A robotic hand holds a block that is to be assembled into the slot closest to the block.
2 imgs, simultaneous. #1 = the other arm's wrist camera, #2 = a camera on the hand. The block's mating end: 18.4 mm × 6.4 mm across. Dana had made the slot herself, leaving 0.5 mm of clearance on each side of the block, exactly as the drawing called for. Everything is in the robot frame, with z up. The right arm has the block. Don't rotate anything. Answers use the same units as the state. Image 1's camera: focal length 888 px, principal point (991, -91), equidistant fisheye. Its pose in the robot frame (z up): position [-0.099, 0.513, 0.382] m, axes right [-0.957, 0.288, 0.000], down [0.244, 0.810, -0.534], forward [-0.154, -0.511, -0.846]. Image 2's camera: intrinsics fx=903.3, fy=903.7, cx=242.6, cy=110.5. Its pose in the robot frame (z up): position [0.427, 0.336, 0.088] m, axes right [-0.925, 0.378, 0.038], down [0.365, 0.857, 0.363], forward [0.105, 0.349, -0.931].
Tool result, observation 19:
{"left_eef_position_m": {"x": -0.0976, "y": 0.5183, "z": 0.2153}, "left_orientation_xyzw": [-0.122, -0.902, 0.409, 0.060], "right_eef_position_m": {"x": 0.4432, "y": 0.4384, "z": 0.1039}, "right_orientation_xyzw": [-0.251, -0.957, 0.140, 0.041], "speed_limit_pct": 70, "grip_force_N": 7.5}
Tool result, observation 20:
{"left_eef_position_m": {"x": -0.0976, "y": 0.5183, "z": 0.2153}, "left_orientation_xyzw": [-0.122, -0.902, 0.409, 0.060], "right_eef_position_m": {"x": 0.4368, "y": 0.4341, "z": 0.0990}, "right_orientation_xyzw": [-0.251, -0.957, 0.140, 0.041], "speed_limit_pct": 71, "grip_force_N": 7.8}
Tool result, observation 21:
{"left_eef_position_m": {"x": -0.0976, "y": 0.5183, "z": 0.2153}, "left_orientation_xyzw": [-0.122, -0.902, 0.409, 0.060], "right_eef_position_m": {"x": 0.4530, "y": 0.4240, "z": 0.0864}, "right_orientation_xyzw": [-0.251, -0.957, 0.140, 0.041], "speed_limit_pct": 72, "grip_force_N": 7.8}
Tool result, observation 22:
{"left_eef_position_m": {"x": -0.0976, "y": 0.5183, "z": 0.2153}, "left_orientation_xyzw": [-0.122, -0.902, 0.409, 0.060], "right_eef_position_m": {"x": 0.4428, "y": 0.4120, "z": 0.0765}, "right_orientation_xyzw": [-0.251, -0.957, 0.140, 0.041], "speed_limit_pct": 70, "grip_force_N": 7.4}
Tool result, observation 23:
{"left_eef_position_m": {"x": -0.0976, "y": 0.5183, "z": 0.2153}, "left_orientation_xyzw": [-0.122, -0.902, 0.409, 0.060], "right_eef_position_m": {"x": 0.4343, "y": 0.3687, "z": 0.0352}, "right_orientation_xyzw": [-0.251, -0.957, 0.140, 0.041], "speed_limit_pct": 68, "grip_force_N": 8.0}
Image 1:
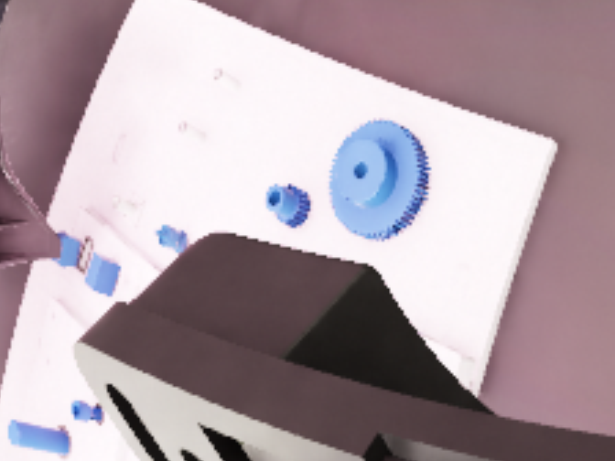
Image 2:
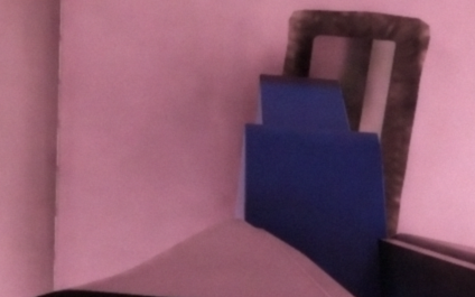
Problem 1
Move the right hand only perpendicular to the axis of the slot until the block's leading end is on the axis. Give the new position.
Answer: {"x": 0.4291, "y": 0.3694, "z": 0.0352}
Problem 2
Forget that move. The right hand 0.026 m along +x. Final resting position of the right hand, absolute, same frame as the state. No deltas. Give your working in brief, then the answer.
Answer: Now at {"x": 0.4343, "y": 0.3687, "z": 0.0352}
Move by {"x": 0.0260, "y": 0.0000, "z": 0.0000}
x: 0.4343 + 0.0260 = 0.4603
y: 0.3687 + 0.0000 = 0.3687
z: 0.0352 + 0.0000 = 0.0352
Answer: {"x": 0.4603, "y": 0.3687, "z": 0.0352}
